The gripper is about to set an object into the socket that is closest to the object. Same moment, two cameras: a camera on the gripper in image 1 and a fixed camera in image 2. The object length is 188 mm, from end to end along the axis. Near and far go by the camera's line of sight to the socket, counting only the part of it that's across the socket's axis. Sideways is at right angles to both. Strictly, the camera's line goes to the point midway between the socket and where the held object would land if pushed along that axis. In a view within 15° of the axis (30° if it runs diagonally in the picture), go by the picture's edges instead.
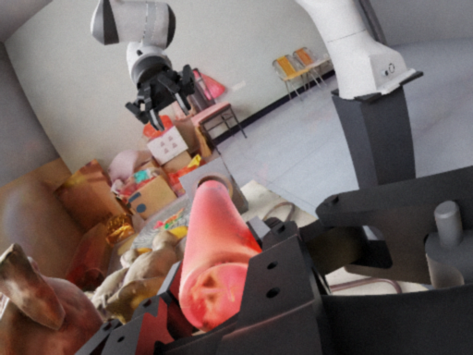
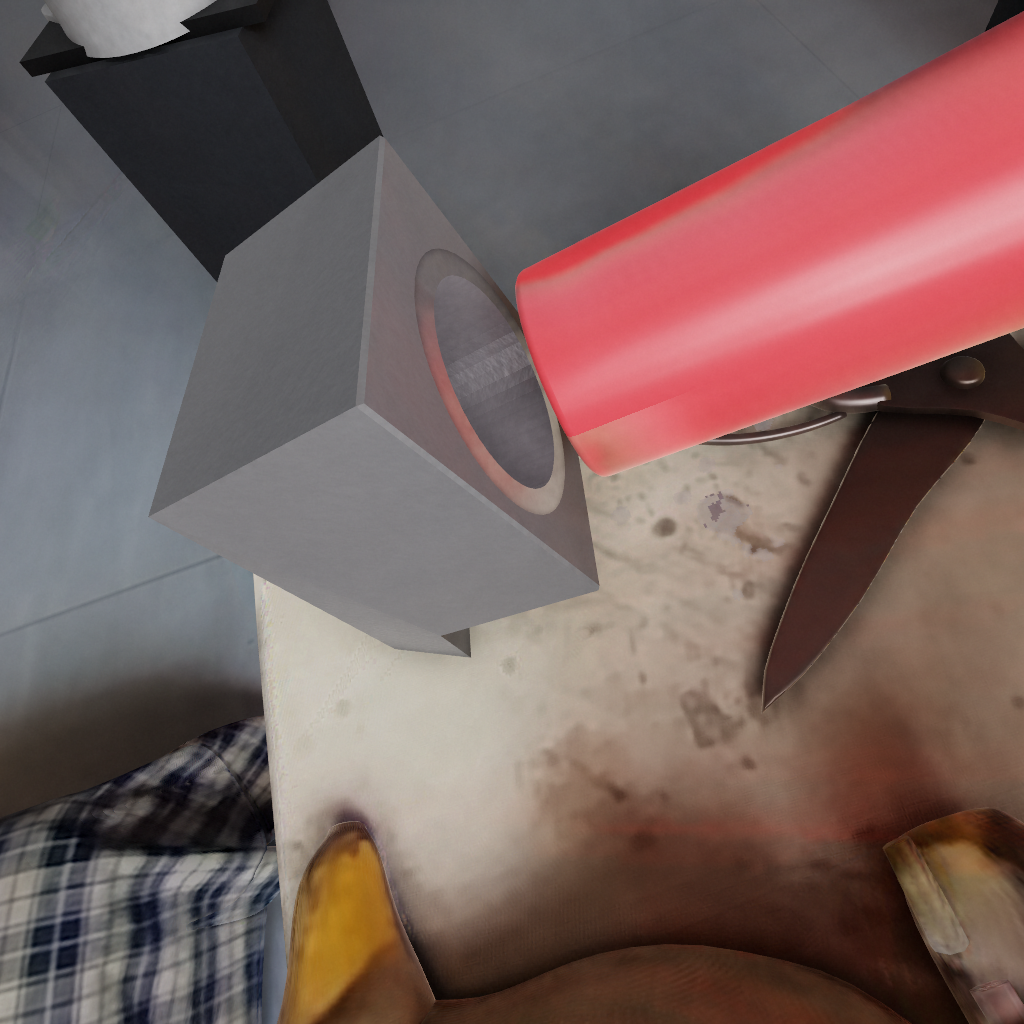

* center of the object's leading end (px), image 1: (212,196)
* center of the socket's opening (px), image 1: (211,191)
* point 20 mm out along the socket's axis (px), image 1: (211,194)
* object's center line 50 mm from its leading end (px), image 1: (213,206)
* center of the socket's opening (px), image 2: (502,382)
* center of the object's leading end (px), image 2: (563,378)
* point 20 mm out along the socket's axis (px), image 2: (608,331)
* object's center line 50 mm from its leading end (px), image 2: (885,232)
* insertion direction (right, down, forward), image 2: [-0.85, 0.32, 0.41]
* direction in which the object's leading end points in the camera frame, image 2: [-0.88, 0.33, 0.34]
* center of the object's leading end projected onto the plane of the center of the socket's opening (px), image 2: (514,400)
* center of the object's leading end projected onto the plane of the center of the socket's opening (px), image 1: (212,195)
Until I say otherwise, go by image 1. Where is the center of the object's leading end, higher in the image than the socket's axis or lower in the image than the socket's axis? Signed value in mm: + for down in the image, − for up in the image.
4.0
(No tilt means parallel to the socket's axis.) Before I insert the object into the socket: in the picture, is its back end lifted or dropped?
Dropped
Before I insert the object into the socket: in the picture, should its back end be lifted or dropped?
Lifted
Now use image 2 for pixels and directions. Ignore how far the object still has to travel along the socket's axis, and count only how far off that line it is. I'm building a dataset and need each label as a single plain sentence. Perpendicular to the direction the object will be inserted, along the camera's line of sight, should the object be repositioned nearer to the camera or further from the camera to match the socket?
It should be repositioned nearer to the camera.
